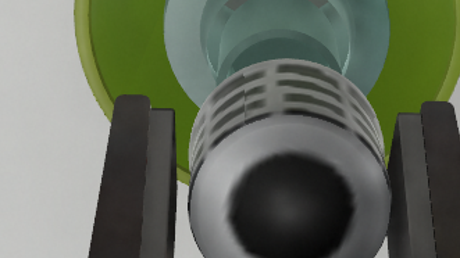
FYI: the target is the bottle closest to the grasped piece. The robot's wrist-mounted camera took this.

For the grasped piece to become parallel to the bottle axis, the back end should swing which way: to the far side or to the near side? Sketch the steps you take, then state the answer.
If it were straight, the grasped piece would be seen about 23° from end-on
It's seen about 19° from end-on
Its back end leans 23 - 19 = 4° to the near side, so its leading end points to the far side
Final answer: Far side
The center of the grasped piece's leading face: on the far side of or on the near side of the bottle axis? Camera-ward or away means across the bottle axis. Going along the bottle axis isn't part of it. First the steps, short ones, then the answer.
Leading end at (287, 152), bottle at (280, 90)
Gap along the axis ≈ 20.6 mm
Pushed straight on, it lands at (283, 102)
Its miss has a component of 11.7 px to the far side
Scale that way ≈ 5.99 px/mm
Offset = 11.7 / 5.99 = 2.0 mm
Final answer: Far side
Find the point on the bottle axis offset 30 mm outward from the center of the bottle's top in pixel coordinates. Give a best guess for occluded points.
(285, 166)
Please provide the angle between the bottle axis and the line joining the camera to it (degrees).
20°
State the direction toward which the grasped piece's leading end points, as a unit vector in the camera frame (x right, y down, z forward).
[-0.10, -0.32, 0.94]
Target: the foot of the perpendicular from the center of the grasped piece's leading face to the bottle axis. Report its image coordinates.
(283, 139)
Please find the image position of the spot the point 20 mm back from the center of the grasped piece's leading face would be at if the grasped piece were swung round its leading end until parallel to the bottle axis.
(291, 213)
